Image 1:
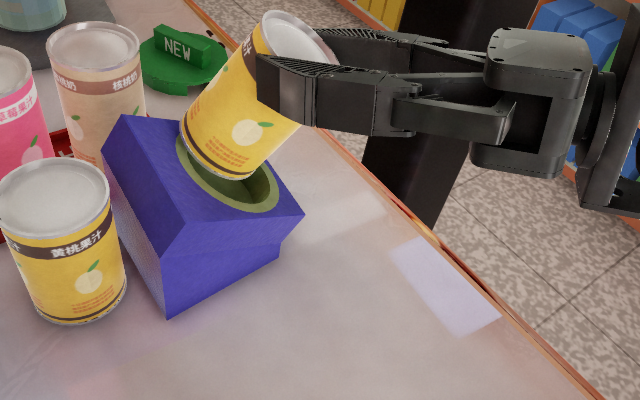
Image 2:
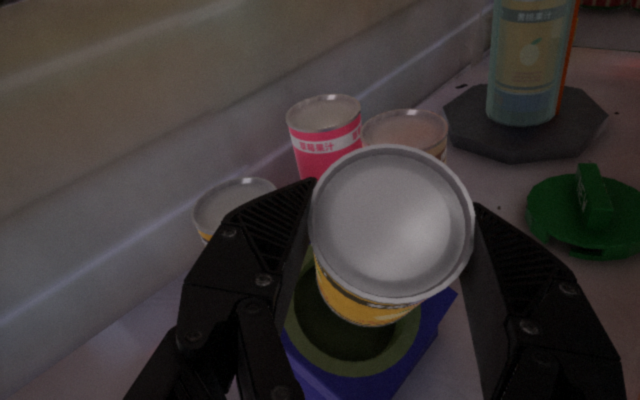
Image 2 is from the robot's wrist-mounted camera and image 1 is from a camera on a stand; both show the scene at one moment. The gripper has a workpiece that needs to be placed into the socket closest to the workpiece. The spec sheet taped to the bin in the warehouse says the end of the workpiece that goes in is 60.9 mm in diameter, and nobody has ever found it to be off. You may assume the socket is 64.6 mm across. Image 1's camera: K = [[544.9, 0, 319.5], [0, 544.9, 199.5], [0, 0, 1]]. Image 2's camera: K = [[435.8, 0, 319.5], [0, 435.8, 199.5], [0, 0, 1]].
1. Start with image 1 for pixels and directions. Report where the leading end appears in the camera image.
(219, 142)

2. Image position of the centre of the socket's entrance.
(230, 167)

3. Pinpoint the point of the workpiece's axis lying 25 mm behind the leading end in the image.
(240, 120)

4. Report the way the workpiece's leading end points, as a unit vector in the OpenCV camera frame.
[-0.64, 0.52, 0.56]

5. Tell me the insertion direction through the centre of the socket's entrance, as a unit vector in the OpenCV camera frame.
[-0.59, 0.66, 0.46]

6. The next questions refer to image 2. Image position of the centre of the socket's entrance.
(351, 300)

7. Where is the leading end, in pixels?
(369, 271)

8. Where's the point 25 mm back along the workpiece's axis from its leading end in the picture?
(373, 261)

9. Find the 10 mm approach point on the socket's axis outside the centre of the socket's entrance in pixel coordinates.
(355, 295)

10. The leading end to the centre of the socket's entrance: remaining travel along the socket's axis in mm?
5.9 mm

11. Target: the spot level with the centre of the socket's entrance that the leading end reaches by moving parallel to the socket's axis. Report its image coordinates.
(367, 274)

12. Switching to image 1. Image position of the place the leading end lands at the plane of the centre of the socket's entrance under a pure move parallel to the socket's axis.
(215, 148)

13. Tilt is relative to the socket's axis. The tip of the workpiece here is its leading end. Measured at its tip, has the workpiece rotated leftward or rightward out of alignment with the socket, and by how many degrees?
Leftward, 6°

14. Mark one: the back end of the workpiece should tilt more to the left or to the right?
left

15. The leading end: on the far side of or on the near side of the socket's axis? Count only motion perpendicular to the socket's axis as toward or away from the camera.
far side

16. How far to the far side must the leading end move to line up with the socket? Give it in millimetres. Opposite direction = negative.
-9.5

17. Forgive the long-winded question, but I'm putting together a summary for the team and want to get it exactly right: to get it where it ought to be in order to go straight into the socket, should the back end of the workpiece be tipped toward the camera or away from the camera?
Away

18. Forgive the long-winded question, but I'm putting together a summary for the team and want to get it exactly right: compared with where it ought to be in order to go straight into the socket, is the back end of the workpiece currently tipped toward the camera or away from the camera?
Toward
